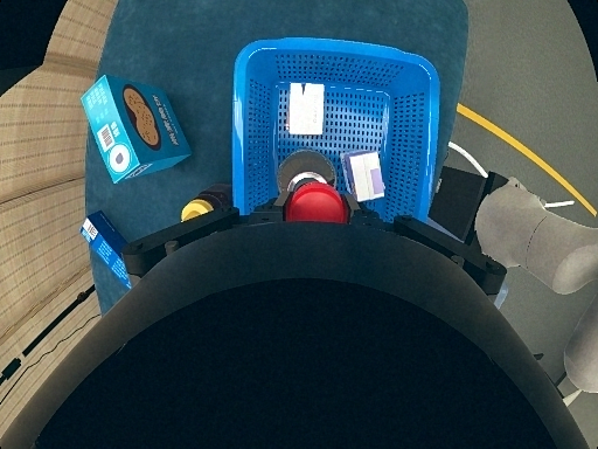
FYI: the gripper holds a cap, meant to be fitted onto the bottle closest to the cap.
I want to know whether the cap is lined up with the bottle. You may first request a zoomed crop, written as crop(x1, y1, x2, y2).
crop(260, 140, 380, 260)
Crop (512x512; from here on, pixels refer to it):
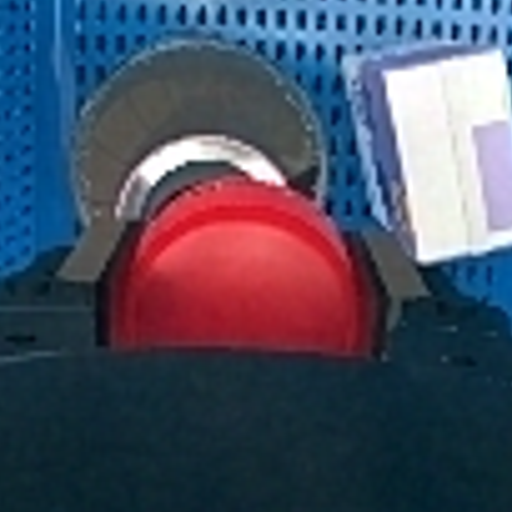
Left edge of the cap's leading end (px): (131, 283)
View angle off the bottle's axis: 13 deg

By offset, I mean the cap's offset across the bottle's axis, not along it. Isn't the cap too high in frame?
Yes

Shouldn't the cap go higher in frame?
No
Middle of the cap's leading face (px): (241, 285)
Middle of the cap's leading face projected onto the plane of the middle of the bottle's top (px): (230, 236)
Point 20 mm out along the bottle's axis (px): (212, 276)

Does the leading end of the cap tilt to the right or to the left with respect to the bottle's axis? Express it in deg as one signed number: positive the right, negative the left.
3
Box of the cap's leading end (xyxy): [132, 178, 350, 387]
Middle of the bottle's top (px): (209, 246)

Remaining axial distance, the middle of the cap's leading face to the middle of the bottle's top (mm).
Unclear when looking along the axis: roughly 22 to 42 mm. A side view would help.
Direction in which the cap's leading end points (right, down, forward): [0.07, -0.35, 0.94]
